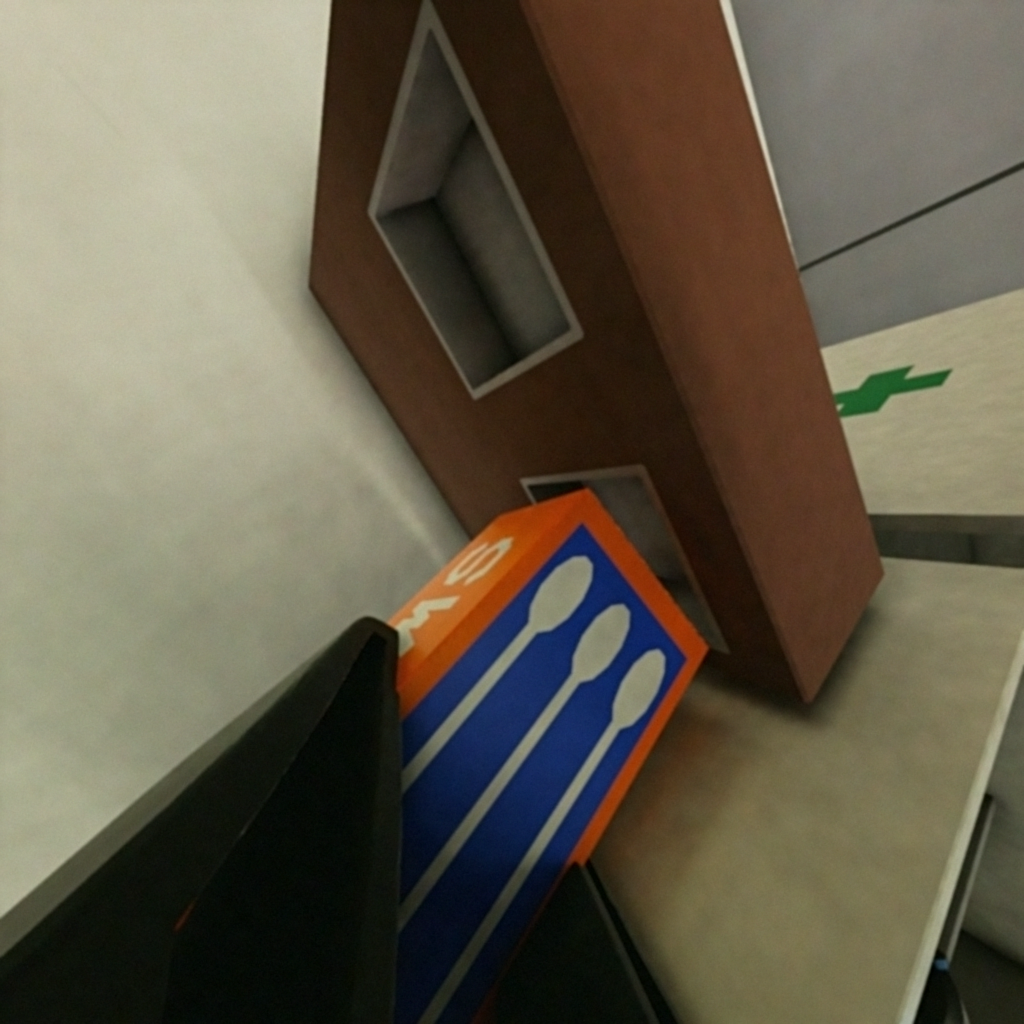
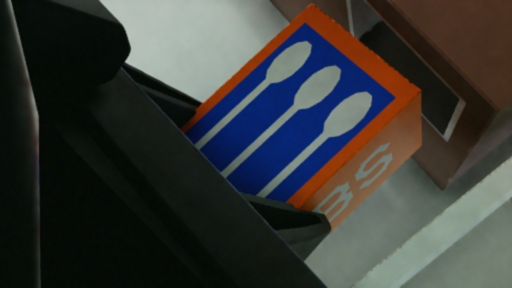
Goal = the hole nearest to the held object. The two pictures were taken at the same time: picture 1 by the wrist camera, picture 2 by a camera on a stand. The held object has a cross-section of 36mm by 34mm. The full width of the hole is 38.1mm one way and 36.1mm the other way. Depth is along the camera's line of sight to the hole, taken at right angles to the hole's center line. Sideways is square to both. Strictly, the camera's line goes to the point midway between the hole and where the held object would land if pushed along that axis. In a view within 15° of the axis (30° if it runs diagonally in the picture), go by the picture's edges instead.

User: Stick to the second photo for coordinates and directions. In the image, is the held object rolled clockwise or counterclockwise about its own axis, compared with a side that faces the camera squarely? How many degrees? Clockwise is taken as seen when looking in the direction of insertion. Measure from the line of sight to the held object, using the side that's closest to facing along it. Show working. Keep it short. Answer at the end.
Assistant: Across its leading end, its midline runs from (322, 37) to (422, 120)
Square to the camera, that would run from (321, 26) to (418, 127)
So it's rolled about 23° counterclockwise
So: 23° counterclockwise

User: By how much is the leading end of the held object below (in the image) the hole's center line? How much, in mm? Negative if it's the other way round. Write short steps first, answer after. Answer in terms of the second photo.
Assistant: Leading end at (369, 76), hole at (399, 66)
Gap along the axis ≈ 8.0 mm
Pushed straight in, it lands at (394, 57)
Its miss has a component of 10.5 px toward the top of the picture
Scale that way ≈ 3.87 px/mm
Offset = 10.5 / 3.87 = 2.7 mm
So: -2.7

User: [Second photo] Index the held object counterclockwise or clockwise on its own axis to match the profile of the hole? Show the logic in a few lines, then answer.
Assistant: Across its leading end, its midline runs from (322, 37) to (422, 120)
Matched to the hole, that would run from (321, 32) to (422, 124)
So it's rolled about 9° counterclockwise
So: Clockwise

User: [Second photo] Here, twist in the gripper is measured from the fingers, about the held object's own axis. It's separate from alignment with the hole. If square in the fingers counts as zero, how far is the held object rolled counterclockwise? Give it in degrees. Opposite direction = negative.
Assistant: 1

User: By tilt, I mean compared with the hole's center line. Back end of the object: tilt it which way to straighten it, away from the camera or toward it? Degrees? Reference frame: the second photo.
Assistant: Away from the camera, 4°

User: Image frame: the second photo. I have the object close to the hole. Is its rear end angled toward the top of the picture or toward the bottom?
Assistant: Bottom

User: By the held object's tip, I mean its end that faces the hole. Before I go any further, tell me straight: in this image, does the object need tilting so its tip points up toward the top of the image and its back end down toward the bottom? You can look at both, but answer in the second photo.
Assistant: No
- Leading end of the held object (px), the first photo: (590, 572)
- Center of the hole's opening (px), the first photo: (611, 555)
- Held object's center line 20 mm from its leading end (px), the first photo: (526, 648)
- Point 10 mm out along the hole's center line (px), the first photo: (580, 584)
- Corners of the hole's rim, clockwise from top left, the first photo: (526, 485), (639, 474), (719, 645), (593, 604)
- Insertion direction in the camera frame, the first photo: [0.73, -0.56, 0.39]
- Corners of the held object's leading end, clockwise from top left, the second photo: (311, 1), (422, 90), (422, 144), (331, 66)
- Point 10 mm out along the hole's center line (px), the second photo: (369, 90)
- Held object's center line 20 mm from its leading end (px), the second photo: (313, 129)
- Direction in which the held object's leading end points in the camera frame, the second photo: [0.73, -0.68, 0.06]
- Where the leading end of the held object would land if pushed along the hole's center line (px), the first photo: (614, 548)
